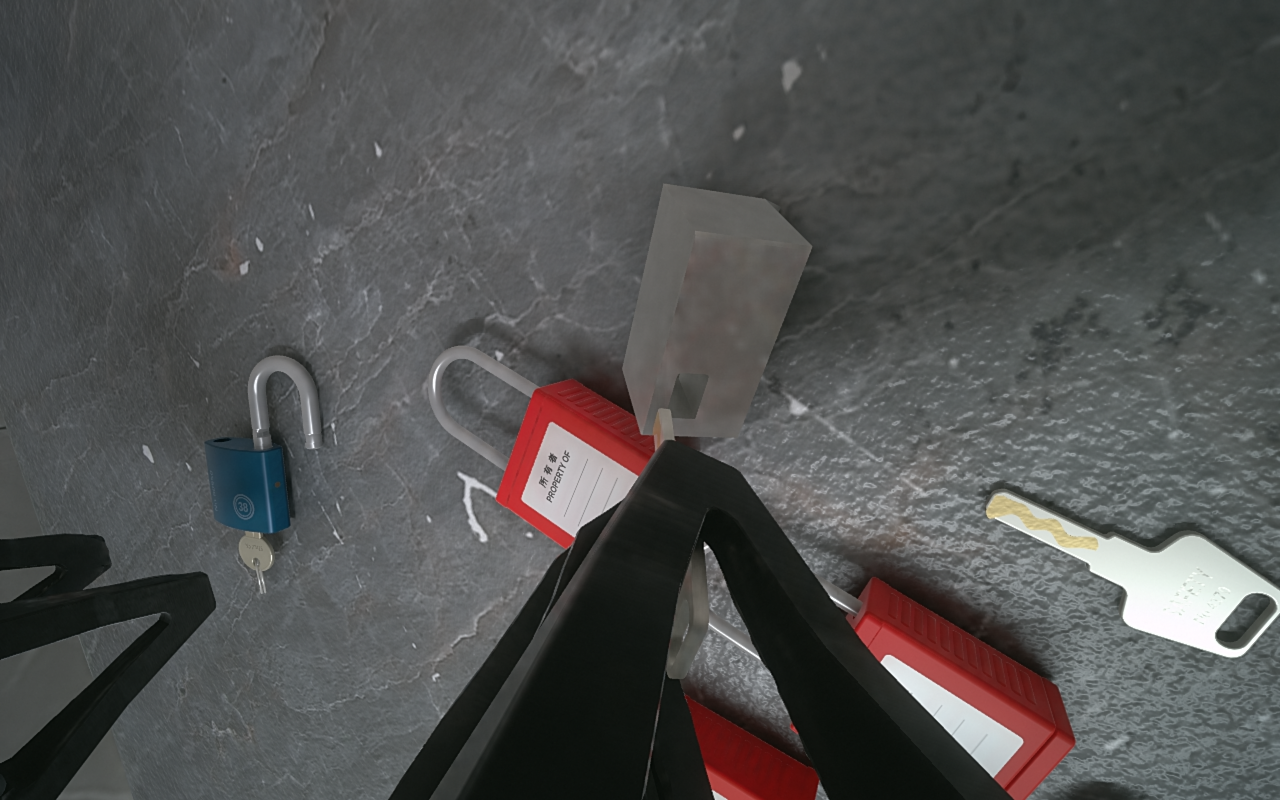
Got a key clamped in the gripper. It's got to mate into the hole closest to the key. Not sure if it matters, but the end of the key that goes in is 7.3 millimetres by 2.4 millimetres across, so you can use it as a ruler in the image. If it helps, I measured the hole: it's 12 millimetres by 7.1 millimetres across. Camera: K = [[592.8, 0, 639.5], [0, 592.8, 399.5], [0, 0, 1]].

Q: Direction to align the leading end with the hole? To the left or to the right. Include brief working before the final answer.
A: Leading end at (661, 417), hole at (686, 396)
Gap along the axis ≈ 2.8 mm
Pushed straight in, it lands at (658, 408)
Its miss has a component of 31.0 px to the left
Scale that way ≈ 4.68 px/mm
Offset = 31.0 / 4.68 = 6.6 mm
Answer: Right
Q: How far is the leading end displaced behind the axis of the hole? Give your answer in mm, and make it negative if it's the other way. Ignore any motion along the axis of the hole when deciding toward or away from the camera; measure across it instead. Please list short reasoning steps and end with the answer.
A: Leading end at (661, 417), hole at (686, 396)
Gap along the axis ≈ 2.8 mm
Pushed straight in, it lands at (658, 408)
Its miss has a component of 1.4 px away from the viewer
Scale that way ≈ 3.54 px/mm
Offset = 1.4 / 3.54 = 0.4 mm
Answer: 0.4
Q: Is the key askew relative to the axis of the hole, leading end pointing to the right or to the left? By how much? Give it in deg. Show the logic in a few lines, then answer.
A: Leading end at (661, 417)
50 mm back along its center line: (685, 640)
If it were straight, that would be at (734, 633)
The difference has a component of 47.6 px to the left
At about 6.87 px/mm, that's 47.6 / 6.87 = 6.9 mm
Its tail end leans asin(6.9 / 50) = 8° that way, so its leading end points to the right
Answer: Right, 8 deg
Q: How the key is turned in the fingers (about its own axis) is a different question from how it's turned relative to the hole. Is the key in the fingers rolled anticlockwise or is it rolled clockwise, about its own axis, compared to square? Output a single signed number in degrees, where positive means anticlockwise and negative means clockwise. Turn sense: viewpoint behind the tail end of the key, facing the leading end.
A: 19
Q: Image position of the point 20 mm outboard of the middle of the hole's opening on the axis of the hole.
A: (713, 461)
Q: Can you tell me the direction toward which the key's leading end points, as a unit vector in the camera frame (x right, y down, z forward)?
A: [-0.04, -0.63, 0.78]
